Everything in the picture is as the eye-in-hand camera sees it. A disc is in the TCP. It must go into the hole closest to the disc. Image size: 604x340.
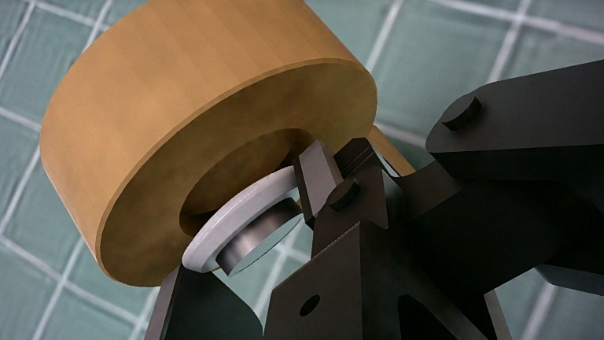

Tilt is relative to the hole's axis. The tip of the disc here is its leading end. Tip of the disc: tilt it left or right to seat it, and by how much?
Right by 4°

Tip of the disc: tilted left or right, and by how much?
Left by 4°

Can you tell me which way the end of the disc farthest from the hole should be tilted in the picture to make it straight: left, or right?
Left

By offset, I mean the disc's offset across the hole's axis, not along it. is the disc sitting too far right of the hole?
no

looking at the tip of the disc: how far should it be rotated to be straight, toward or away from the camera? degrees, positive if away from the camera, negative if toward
+14°
